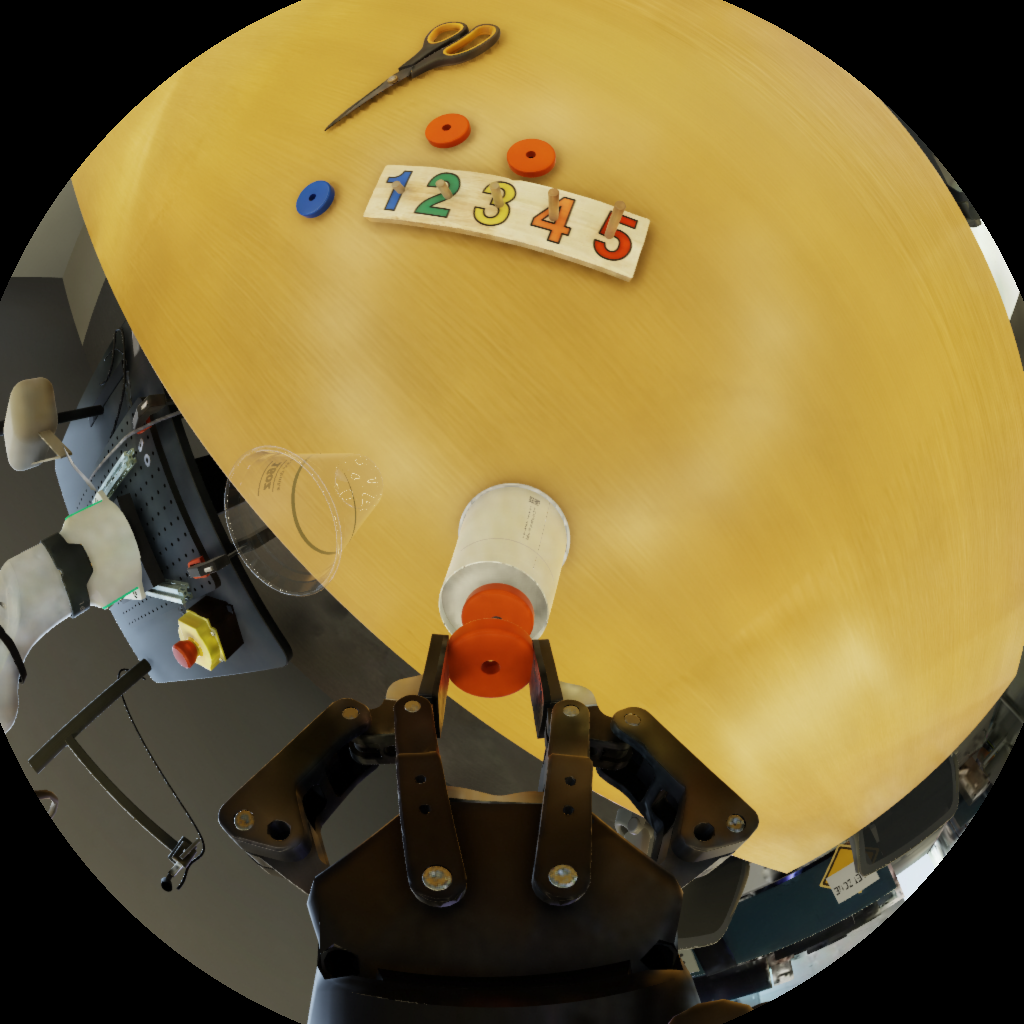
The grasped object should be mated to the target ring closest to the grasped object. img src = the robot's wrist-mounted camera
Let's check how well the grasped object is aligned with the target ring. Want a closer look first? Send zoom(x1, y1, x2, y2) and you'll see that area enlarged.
zoom(450, 520, 660, 730)
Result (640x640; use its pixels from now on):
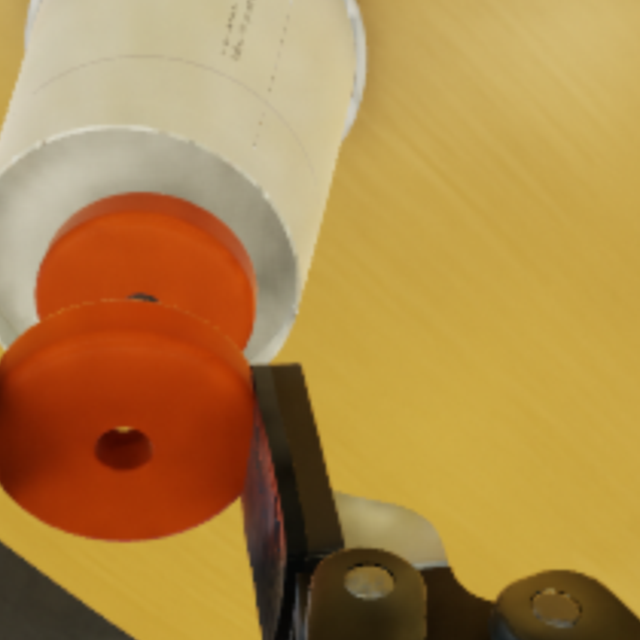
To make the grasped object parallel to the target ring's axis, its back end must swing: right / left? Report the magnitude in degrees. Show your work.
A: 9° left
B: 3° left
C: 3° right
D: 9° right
Leading end at [123, 404]
10 mm back along its center line: [123, 451]
If it were straight, that would be at [111, 450]
The difference has a component of 11.9 px right
At about 7.64 px/mm, that's 11.9 / 7.64 = 1.6 mm
Its back end leans asin(1.6 / 10) = 9° that way, so its leading end points left
=> A
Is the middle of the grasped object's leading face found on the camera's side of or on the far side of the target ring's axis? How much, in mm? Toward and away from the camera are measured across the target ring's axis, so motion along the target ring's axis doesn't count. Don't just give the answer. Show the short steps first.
Leading end at [123, 404], target ring at [141, 313]
Gap along the axis ≈ 34.4 mm
Pushed straight on, it lands at [156, 275]
Its miss has a component of 40.2 px towards the camera
Scale that way ≈ 4.97 px/mm
Offset = 40.2 / 4.97 = 8.1 mm
=> camera's side, 8.1 mm
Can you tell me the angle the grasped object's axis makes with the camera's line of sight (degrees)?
39°
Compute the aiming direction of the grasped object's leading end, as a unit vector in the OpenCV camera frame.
[-0.05, -0.31, 0.95]
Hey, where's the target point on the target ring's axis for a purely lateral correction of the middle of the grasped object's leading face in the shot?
[107, 444]
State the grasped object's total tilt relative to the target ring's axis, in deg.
9°
